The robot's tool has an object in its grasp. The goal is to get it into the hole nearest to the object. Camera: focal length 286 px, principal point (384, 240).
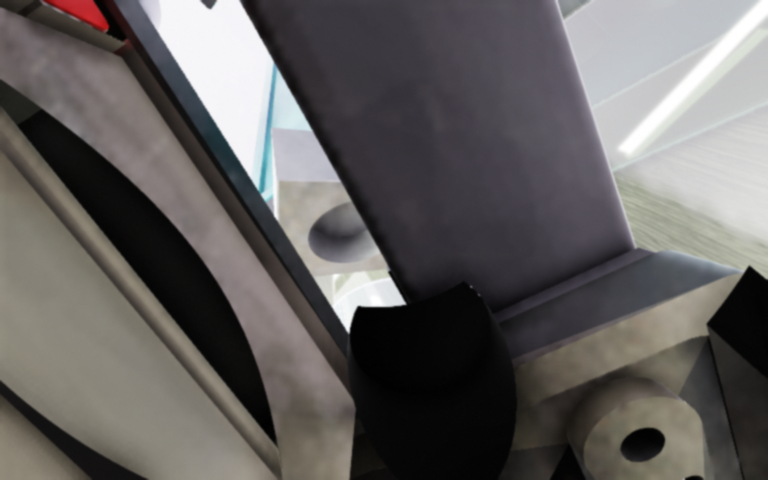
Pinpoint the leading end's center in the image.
(377, 304)
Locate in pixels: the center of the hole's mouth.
(356, 234)
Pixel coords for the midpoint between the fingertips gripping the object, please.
(381, 315)
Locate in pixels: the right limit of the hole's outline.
(402, 221)
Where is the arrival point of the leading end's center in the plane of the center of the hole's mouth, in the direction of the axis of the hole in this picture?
(359, 246)
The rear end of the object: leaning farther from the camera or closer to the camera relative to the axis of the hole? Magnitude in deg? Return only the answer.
closer, 1.3 degrees
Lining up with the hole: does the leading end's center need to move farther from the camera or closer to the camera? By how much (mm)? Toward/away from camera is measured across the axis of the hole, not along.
closer, 8.7 mm
